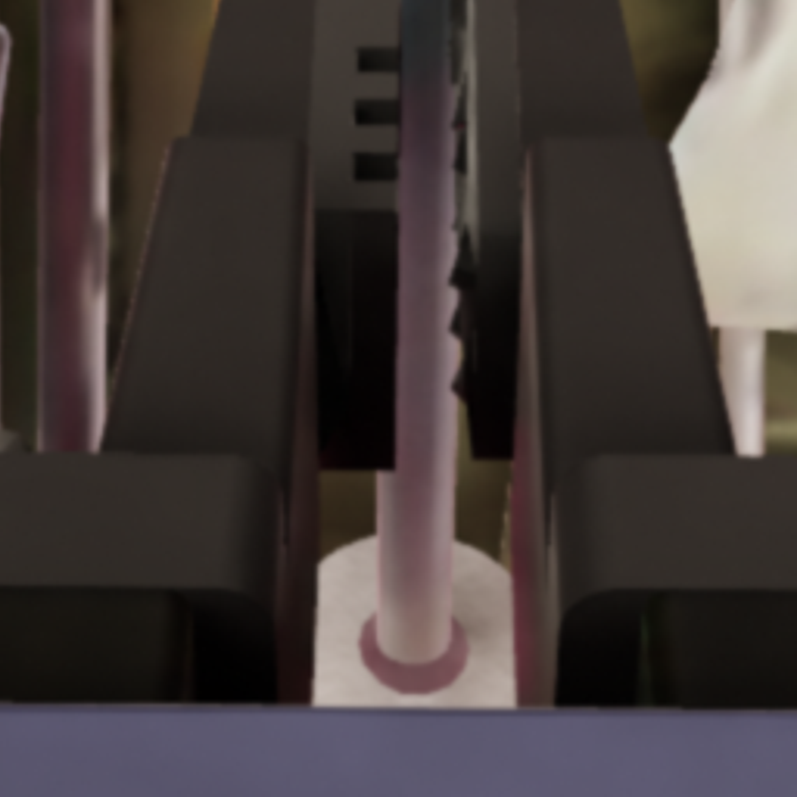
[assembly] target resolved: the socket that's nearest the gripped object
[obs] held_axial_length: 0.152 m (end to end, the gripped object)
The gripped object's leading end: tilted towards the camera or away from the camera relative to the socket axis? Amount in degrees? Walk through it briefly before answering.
If it were straight, the gripped object would be seen about 30° from end-on
It's seen about 49° from end-on
Its rear end leans 49 - 30 = 19° away from the camera, so its leading end points towards the camera
Answer: Towards, 19°
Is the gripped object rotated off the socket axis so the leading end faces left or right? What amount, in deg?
Right, 7°
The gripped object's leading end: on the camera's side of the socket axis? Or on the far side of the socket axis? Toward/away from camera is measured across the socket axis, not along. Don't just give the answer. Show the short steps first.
Leading end at (413, 639), socket at (413, 646)
Gap along the axis ≈ 2.5 mm
Pushed straight in, it lands at (410, 659)
Its miss has a component of 12.8 px towards the camera
Scale that way ≈ 13.24 px/mm
Offset = 12.8 / 13.24 = 1.0 mm
Answer: Camera's side
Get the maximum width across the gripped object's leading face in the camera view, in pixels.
73 px
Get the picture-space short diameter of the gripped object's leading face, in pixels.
48 px
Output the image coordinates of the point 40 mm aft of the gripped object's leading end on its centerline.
(418, 107)
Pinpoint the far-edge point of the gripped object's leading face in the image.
(418, 616)
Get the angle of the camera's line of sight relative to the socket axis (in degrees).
30°
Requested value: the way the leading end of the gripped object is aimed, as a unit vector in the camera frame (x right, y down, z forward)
[0.00, 0.84, 0.54]
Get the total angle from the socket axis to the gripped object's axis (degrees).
20°
